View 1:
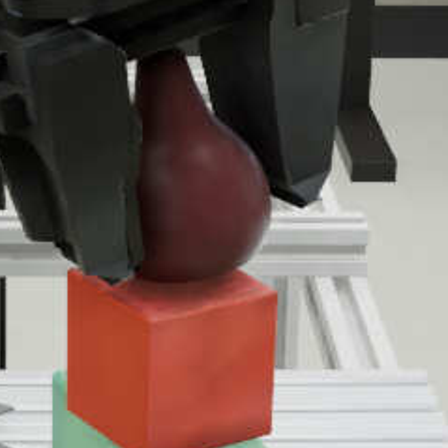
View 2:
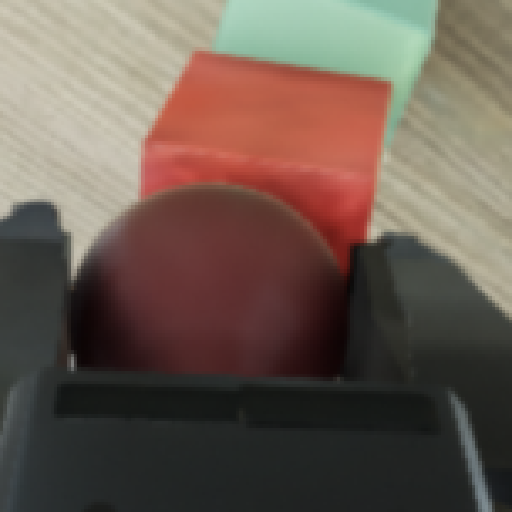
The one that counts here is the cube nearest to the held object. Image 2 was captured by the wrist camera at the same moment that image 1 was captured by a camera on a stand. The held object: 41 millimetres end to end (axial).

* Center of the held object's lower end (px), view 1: (189, 249)
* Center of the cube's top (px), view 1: (172, 279)
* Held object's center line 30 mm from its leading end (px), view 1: (167, 102)
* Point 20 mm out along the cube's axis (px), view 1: (174, 178)
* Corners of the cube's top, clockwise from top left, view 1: (65, 268), (197, 243), (282, 290), (145, 319)
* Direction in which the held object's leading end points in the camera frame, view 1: [0.13, 0.88, 0.46]
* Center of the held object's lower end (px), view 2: (211, 279)
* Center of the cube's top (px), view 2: (248, 261)
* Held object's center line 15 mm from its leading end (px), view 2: (209, 354)
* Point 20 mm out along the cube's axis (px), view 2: (217, 355)
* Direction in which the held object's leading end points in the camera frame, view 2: [-0.07, -0.59, 0.80]
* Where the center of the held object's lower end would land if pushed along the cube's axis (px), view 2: (220, 256)
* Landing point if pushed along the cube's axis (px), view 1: (188, 275)
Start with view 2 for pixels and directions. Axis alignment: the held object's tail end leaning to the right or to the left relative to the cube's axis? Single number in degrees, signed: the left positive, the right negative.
-10.4
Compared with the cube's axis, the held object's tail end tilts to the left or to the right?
Right
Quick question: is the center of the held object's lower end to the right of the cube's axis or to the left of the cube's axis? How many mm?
Left, 3.6 mm
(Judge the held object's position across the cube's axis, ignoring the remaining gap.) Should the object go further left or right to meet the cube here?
right
